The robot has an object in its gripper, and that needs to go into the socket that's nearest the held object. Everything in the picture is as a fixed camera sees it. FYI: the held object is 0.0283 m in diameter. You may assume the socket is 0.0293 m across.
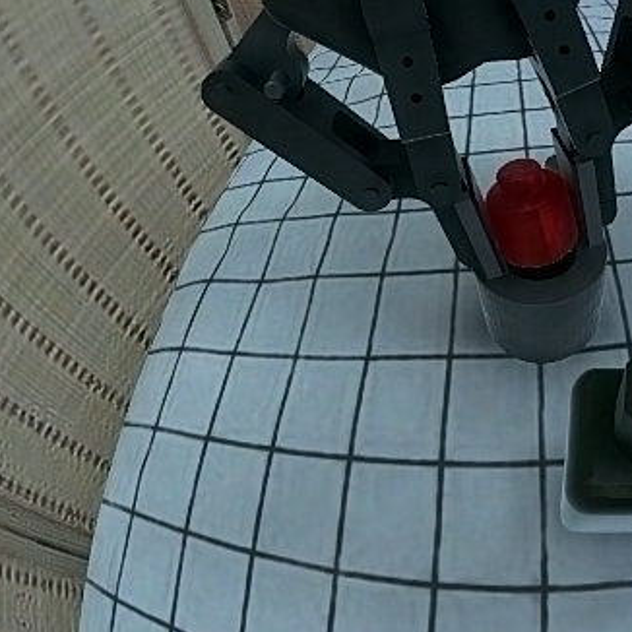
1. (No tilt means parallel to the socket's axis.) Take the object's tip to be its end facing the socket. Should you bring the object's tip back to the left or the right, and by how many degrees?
The left, 9.9°
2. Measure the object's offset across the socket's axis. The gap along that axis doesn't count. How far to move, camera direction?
2.7 mm away from the camera.
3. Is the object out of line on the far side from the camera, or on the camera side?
On the camera side, 2.7 mm.
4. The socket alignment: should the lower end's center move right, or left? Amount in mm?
left, 0.3 mm
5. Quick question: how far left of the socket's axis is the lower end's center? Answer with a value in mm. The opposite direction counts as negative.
-0.3
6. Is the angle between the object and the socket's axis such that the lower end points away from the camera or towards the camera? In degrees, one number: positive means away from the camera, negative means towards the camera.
-8.4
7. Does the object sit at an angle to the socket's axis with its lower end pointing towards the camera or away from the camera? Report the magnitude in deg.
towards, 8.4 deg
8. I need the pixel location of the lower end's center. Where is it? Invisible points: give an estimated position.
x=539, y=240
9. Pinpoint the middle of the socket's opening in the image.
x=539, y=249
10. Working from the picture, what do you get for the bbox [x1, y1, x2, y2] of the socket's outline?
[499, 221, 578, 280]
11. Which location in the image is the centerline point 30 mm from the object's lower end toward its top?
x=517, y=169
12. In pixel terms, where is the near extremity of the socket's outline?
x=541, y=280
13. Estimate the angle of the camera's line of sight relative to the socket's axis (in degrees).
41.7 deg
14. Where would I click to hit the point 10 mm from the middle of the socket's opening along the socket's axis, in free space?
x=537, y=230
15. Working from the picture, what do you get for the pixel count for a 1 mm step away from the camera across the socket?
2.0
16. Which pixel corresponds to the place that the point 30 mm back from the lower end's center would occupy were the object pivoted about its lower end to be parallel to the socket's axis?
x=534, y=174
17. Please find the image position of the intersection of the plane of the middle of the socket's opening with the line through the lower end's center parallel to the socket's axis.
x=540, y=254
